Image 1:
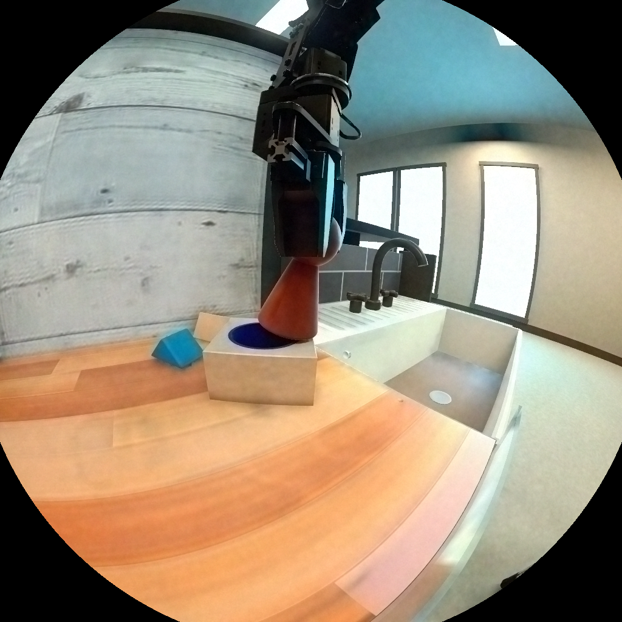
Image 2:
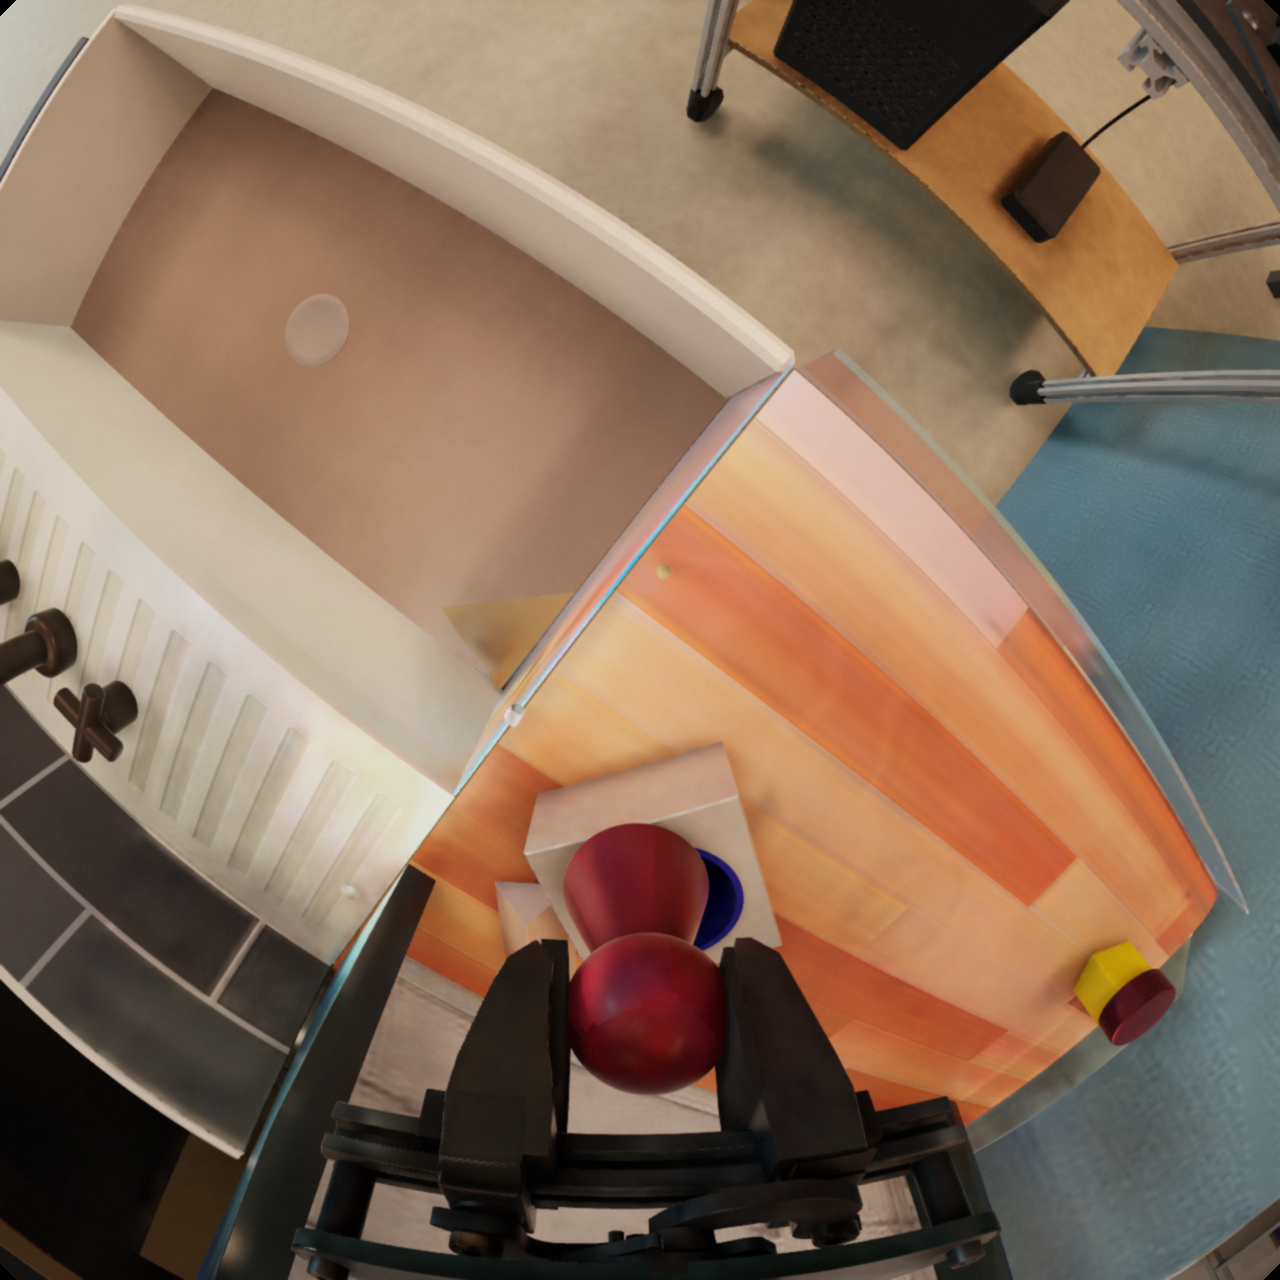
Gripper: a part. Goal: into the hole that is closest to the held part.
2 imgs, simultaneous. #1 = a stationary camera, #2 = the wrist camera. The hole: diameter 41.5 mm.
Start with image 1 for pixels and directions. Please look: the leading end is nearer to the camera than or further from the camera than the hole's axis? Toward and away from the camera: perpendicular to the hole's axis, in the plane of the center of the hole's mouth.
further
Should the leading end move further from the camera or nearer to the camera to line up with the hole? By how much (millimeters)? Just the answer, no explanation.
3 mm nearer
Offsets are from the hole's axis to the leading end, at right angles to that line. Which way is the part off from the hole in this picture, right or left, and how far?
Right, 14 mm
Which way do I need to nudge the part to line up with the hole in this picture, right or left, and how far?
Left, 14 mm
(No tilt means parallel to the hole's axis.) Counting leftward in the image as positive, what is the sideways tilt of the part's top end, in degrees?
-12.7°
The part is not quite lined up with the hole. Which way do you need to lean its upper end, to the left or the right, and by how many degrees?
To the left, 12.7°
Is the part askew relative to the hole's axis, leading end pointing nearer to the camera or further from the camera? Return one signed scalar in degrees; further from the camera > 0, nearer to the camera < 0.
6.7
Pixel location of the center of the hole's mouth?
(264, 333)
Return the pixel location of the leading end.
(287, 324)
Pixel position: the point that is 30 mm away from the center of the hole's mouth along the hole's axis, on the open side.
(265, 286)
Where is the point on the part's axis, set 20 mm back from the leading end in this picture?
(296, 295)
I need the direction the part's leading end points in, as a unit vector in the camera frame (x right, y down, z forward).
[-0.29, 0.90, 0.33]
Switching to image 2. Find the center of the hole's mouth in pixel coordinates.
(664, 906)
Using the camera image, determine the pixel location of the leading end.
(635, 888)
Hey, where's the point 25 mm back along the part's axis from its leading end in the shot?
(639, 934)
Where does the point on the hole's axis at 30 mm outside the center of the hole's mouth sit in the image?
(670, 984)
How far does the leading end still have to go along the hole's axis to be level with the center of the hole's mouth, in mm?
5 mm
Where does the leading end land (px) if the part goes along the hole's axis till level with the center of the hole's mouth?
(635, 875)
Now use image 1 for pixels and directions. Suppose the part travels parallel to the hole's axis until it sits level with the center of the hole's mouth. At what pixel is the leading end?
(287, 332)
